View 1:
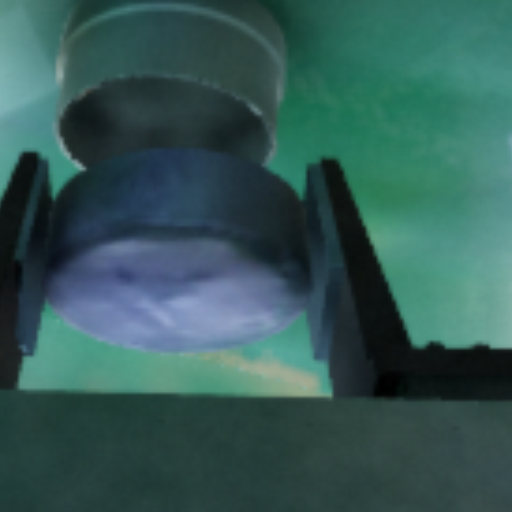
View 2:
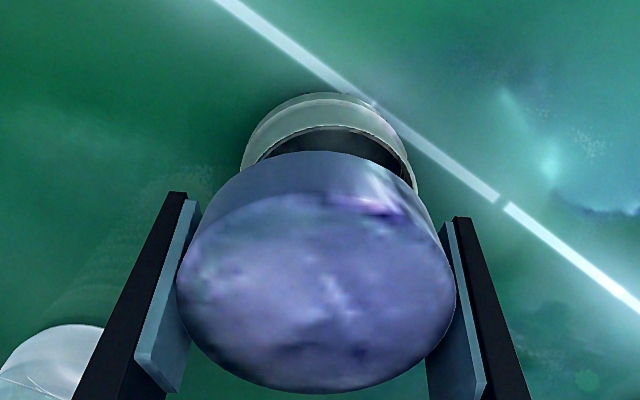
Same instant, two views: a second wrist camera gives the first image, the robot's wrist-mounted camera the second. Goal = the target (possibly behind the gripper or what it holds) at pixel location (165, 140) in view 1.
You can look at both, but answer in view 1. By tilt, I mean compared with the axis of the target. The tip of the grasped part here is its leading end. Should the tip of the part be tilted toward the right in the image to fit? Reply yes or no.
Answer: yes
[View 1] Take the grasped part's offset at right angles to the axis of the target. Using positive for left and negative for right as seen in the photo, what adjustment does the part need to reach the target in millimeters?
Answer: +5.0 mm
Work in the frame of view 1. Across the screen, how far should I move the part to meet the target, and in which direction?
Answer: 5.0 mm to the left
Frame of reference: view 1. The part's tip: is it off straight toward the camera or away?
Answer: Away, by 5°.
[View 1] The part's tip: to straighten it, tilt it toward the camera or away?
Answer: Toward, by 5°.
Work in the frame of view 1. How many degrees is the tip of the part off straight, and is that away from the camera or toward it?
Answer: 5°, away from the camera
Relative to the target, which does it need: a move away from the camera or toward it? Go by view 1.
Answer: away
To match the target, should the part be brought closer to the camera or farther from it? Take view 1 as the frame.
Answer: Farther
